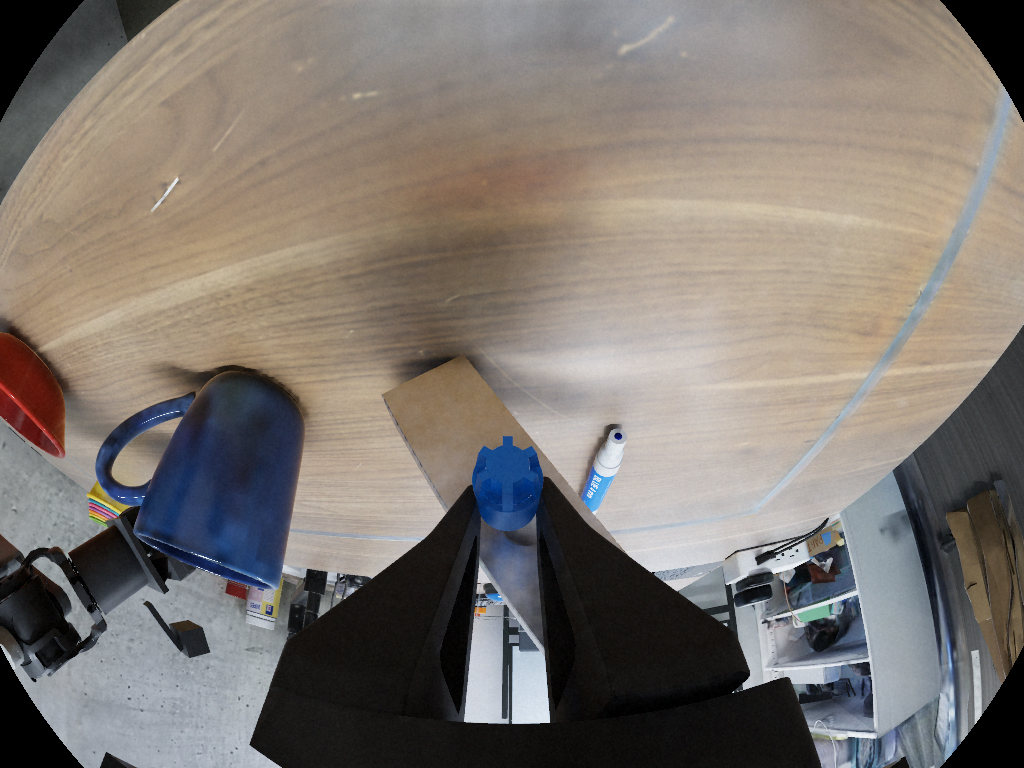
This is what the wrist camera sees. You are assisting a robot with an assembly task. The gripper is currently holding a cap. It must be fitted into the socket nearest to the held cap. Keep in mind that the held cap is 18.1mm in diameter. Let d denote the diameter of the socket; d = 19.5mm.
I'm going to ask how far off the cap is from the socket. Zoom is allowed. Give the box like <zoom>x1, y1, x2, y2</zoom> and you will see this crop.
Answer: <zoom>380, 400, 570, 590</zoom>
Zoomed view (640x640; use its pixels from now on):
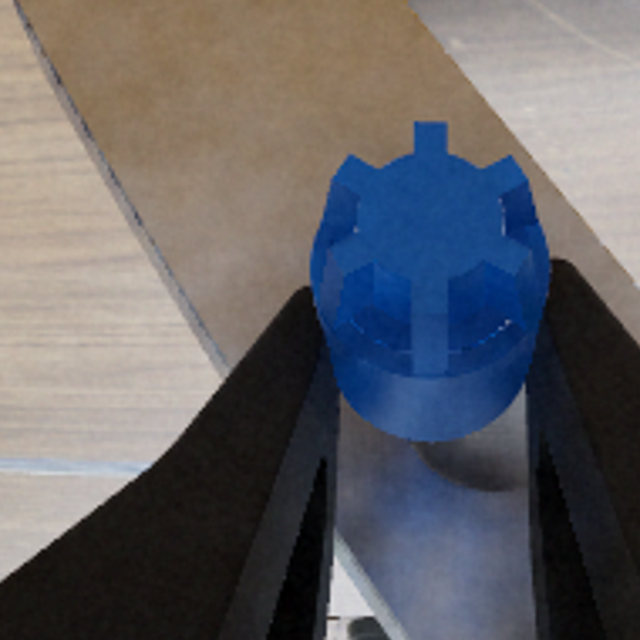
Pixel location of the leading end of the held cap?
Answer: (430, 346)
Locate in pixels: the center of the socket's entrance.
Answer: (494, 401)
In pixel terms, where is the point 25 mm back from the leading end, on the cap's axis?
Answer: (429, 234)
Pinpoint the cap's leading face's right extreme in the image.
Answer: (531, 349)
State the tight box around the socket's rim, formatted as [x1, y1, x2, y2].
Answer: [399, 315, 590, 491]
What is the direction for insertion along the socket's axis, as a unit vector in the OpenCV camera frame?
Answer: [0.01, 0.63, 0.78]
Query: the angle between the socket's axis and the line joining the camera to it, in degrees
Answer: 19 degrees
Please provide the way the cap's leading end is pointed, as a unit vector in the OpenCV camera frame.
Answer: [-0.01, 0.59, 0.81]
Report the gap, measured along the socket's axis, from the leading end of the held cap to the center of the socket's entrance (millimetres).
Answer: 20 mm
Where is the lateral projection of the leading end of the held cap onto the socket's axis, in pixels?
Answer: (501, 328)
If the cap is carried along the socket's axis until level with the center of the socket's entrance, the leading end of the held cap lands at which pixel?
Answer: (433, 417)
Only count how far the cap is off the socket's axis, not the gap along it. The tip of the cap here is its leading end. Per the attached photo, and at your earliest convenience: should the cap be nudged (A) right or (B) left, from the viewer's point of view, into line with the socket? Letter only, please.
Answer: A
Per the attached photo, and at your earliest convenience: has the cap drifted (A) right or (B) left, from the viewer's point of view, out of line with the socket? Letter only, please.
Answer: B
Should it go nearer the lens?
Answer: No
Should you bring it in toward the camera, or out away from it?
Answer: Out away from it
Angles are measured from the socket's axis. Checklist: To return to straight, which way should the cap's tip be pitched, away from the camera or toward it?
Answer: The tip should be pitched 3° toward the camera.
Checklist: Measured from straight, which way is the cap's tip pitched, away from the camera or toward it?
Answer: The tip is pitched 3° away from the camera.
